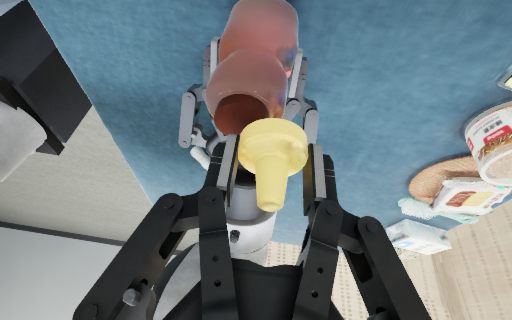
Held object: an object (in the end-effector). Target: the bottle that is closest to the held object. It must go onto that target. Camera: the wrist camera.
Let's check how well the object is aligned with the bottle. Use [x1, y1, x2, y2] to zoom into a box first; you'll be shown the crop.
[210, 40, 410, 240]
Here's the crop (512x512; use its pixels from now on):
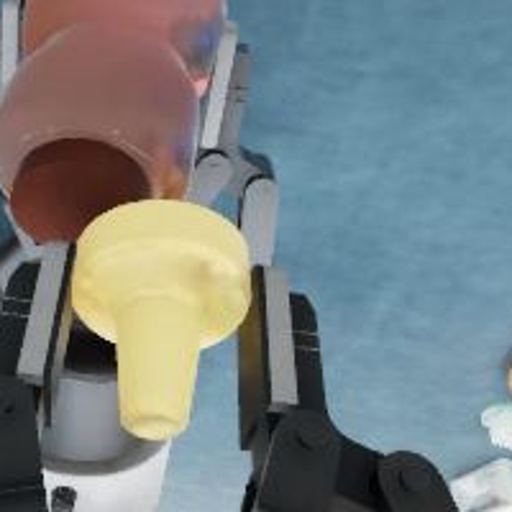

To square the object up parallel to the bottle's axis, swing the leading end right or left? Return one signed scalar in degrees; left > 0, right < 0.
-3

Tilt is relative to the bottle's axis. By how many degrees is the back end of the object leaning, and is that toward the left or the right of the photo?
3°, toward the right.

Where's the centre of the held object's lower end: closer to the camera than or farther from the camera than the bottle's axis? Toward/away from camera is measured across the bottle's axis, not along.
closer

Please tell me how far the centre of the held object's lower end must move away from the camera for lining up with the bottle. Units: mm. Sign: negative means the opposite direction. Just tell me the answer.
6

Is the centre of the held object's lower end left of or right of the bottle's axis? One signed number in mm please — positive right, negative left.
23

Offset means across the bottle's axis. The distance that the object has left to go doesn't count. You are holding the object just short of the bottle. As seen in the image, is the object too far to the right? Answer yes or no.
Yes

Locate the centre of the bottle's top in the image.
(78, 214)

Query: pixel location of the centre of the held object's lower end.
(161, 260)

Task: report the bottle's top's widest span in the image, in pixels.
139 px

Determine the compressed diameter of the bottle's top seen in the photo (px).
92 px

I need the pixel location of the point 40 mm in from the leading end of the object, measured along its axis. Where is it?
(152, 408)

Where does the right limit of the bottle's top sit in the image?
(147, 227)

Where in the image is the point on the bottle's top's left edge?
(8, 202)

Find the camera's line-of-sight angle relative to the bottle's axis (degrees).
49 deg

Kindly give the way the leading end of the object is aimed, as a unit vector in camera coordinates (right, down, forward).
[0.08, -0.81, 0.58]

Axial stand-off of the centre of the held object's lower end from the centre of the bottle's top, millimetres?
15 mm

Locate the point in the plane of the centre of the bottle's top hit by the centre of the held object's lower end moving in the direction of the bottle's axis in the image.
(167, 216)
